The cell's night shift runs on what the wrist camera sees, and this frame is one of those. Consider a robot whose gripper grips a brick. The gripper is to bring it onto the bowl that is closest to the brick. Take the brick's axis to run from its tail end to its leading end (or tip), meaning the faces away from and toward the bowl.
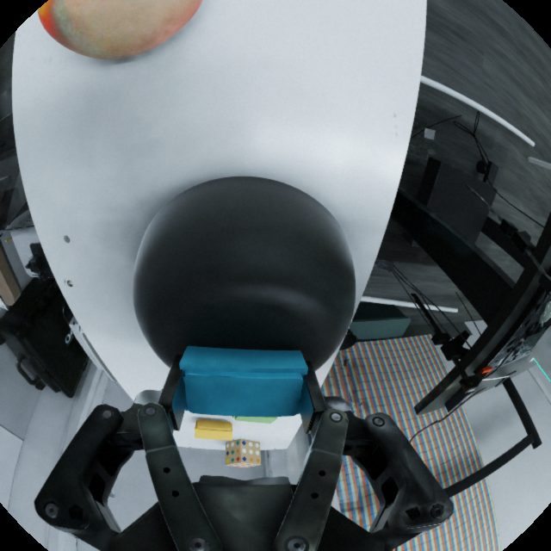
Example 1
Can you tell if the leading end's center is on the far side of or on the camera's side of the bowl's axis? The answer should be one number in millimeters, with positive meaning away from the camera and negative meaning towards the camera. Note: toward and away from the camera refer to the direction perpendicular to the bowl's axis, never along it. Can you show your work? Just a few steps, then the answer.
Leading end at [243, 372], bowl at [242, 357]
Gap along the axis ≈ 8.7 mm
Pushed straight on, it lands at [243, 360]
Its miss has a component of 3.6 px away from the camera
Scale that way ≈ 0.91 px/mm
Offset = 3.6 / 0.91 = 4.0 mm
Answer: 4.0
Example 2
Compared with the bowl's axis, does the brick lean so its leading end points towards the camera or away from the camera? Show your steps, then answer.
If it were straight, the brick would be seen about 60° from end-on
It's seen about 34° from end-on
Its tail end leans 60 - 34 = 26° towards the camera, so its leading end points away from the camera
Answer: Away
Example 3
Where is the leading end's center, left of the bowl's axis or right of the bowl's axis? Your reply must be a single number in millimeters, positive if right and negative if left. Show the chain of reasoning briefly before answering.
Leading end at [243, 372], bowl at [242, 357]
Gap along the axis ≈ 8.7 mm
Pushed straight on, it lands at [243, 360]
Its miss has a component of 0.9 px right
Scale that way ≈ 1.68 px/mm
Offset = 0.9 / 1.68 = 0.5 mm
Answer: 0.5
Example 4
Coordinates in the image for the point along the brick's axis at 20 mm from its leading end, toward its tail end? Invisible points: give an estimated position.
[243, 393]
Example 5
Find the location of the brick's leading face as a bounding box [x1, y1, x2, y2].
[187, 345, 300, 394]
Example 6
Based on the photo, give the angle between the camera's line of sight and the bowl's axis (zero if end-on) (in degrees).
56°
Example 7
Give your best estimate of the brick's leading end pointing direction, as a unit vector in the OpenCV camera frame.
[-0.11, -0.19, 0.98]
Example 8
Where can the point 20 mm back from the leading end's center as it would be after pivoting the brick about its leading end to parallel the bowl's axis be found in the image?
[243, 403]
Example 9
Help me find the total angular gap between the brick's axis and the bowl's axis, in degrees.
26°
